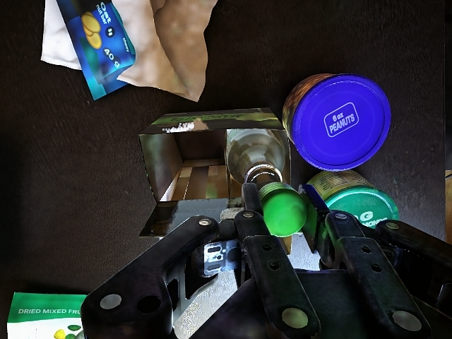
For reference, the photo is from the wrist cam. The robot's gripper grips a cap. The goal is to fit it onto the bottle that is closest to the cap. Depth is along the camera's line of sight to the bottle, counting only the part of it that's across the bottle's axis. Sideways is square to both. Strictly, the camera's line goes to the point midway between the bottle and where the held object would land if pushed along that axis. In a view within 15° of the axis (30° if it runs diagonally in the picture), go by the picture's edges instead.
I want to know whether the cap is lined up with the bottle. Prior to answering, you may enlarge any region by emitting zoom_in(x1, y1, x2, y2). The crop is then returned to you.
zoom_in(230, 160, 330, 260)
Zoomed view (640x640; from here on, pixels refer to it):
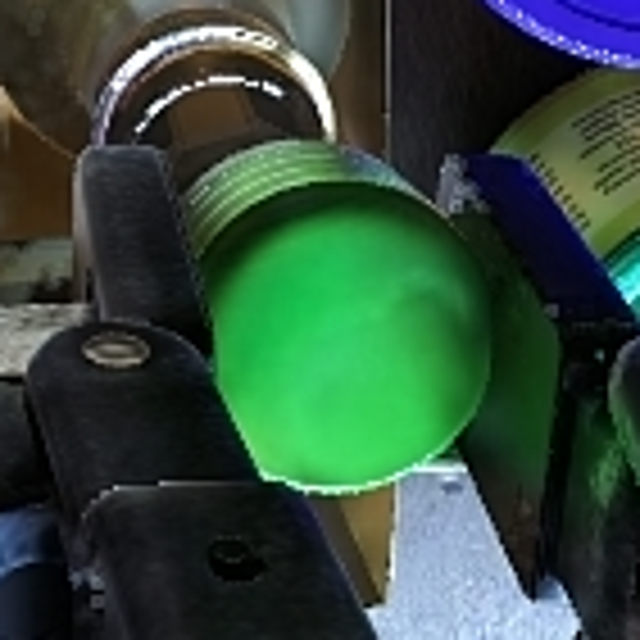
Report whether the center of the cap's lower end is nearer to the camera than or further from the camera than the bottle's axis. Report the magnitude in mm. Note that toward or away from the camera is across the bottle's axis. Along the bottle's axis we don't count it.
0 mm
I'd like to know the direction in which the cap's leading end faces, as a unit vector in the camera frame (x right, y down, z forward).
[-0.01, -0.13, 0.99]
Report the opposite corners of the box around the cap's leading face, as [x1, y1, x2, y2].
[150, 138, 444, 426]
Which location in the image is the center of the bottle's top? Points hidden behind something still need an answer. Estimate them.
(240, 217)
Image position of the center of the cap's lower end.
(297, 284)
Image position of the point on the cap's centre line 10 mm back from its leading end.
(318, 313)
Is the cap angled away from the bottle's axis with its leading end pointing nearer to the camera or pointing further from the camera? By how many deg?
12 degrees further
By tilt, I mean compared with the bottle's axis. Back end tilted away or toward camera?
toward
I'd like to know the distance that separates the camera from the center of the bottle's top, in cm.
18.6 cm
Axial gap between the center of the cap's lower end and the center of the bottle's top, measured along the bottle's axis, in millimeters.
16 mm
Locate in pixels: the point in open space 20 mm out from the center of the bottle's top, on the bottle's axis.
(274, 314)
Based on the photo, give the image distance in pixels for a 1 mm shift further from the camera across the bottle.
9.5
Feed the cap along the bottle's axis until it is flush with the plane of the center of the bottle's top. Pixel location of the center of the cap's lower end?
(267, 206)
